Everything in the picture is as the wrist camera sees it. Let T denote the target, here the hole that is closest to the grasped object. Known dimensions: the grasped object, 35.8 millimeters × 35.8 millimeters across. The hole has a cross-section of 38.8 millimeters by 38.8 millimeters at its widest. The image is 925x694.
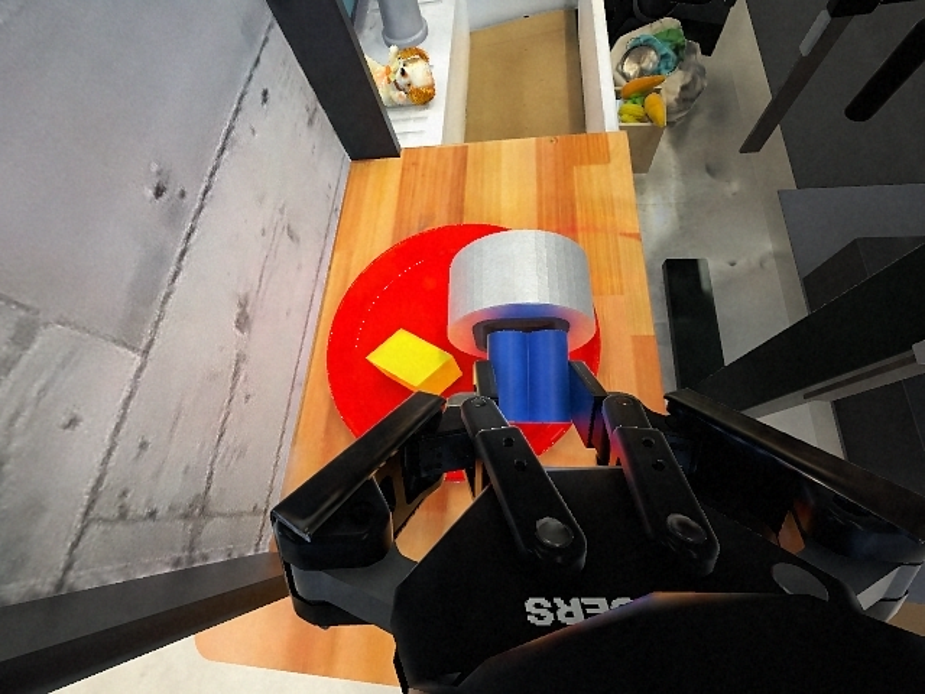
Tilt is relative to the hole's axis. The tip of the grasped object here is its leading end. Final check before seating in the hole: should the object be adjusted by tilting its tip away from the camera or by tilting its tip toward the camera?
It should be adjusted by tilting its tip 9.4° away from the camera.
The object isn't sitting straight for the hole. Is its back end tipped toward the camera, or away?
Away
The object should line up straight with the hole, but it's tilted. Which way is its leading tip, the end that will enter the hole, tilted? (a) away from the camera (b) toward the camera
b
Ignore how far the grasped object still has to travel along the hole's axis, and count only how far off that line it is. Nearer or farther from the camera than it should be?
nearer
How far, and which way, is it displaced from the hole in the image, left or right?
2.9 mm right
